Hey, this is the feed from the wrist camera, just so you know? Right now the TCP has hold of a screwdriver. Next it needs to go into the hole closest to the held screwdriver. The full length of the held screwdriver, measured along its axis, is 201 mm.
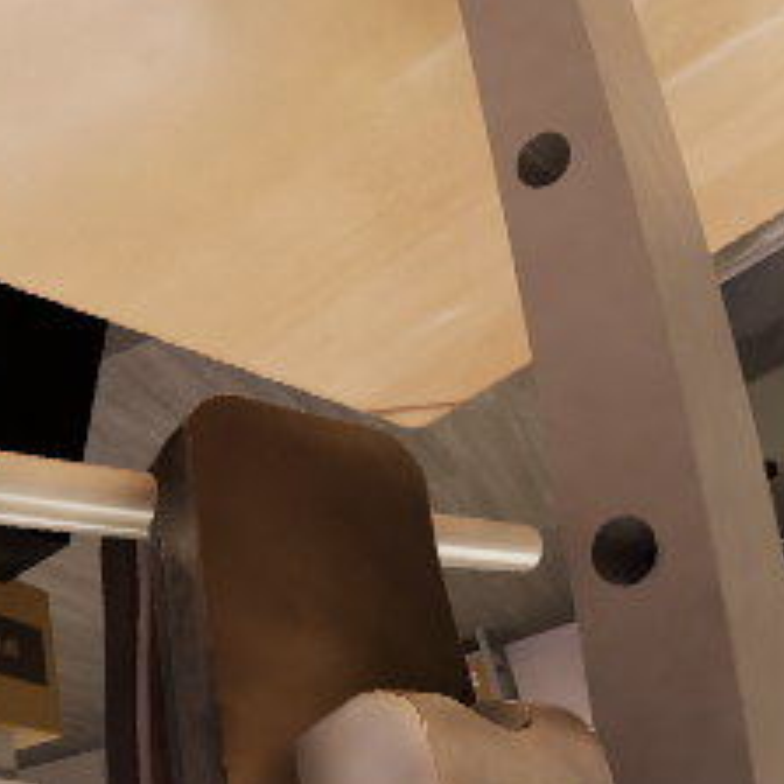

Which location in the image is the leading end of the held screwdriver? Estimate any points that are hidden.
[528, 548]

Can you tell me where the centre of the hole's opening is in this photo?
[623, 550]

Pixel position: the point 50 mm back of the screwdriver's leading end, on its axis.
[13, 493]

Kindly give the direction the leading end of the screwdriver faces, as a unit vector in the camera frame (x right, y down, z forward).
[0.81, 0.15, 0.57]

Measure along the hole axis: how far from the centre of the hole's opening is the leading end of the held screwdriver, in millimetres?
22.3 mm

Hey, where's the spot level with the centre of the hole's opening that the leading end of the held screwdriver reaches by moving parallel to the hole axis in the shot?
[632, 571]

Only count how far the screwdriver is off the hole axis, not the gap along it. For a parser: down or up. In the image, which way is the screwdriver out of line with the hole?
down

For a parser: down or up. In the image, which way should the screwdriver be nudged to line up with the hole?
up

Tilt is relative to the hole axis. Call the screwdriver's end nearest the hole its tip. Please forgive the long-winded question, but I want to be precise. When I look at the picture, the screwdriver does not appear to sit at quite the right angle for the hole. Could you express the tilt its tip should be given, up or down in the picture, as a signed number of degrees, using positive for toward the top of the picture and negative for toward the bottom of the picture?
-5°

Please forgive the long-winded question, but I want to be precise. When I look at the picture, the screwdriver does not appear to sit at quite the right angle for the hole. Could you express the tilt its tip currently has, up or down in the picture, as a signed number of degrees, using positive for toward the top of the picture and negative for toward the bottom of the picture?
+5°

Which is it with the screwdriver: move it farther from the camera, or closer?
Move it farther from the camera, 1.8 mm.

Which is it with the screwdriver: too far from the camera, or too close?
Too close to the camera, 1.8 mm.

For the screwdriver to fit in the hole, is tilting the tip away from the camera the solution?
Yes

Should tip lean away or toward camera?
away

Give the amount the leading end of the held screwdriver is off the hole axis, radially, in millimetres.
2.7 mm
